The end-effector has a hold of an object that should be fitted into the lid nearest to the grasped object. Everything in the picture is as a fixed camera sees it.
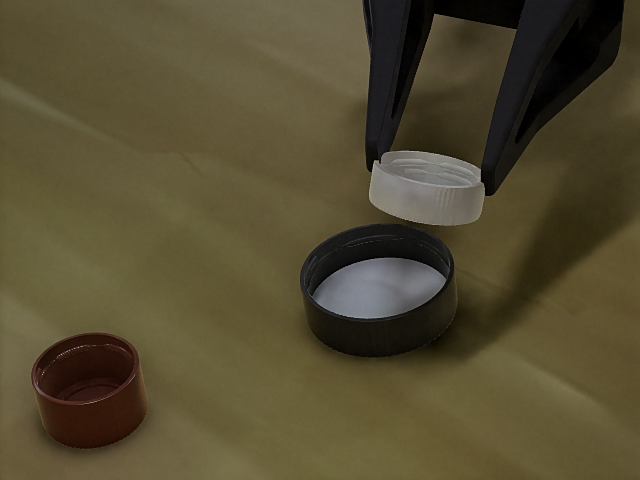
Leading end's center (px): [424, 207]
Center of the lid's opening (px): [376, 270]
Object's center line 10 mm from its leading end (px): [430, 171]
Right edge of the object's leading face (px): [480, 215]
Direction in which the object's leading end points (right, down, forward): [-0.15, 0.94, 0.31]
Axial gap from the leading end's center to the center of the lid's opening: 32 mm
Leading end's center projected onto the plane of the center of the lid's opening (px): [434, 299]
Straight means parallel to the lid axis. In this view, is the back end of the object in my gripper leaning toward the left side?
No
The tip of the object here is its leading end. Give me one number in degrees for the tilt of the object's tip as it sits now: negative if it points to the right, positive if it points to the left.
+16°
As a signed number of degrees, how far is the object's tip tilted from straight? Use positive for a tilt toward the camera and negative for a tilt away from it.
+19°
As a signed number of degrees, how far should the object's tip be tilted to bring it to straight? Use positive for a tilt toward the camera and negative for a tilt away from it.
-19°
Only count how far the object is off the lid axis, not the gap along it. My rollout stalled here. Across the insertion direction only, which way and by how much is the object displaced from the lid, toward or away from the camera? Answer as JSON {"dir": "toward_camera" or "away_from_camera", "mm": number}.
{"dir": "toward_camera", "mm": 15}
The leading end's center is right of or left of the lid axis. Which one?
Right
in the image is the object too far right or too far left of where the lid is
too far right
